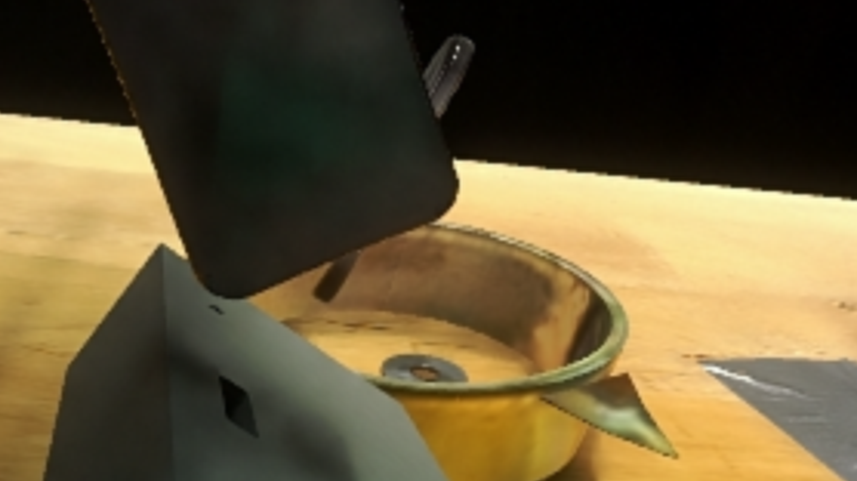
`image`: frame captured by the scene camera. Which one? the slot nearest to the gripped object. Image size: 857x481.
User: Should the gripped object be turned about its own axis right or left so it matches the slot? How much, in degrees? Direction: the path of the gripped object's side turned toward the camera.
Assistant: right, 7 degrees
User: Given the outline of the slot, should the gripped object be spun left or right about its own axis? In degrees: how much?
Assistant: right, 7 degrees
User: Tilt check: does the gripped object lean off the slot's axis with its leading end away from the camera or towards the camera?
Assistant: away
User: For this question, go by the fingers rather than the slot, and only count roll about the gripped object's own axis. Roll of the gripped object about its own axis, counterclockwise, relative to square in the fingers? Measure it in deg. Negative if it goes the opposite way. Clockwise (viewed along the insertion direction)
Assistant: -10
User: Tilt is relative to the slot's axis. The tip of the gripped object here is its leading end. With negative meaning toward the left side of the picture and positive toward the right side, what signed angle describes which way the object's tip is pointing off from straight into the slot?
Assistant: +7°
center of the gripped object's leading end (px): (317, 295)
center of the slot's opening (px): (237, 404)
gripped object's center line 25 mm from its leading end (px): (458, 47)
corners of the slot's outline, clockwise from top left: (218, 372), (247, 392), (259, 440), (226, 419)
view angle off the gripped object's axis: 80 degrees
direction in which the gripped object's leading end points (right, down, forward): [-0.49, 0.87, 0.07]
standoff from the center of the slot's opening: 12.0 mm
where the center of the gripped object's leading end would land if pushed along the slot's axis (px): (236, 404)
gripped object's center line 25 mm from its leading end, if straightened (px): (487, 68)
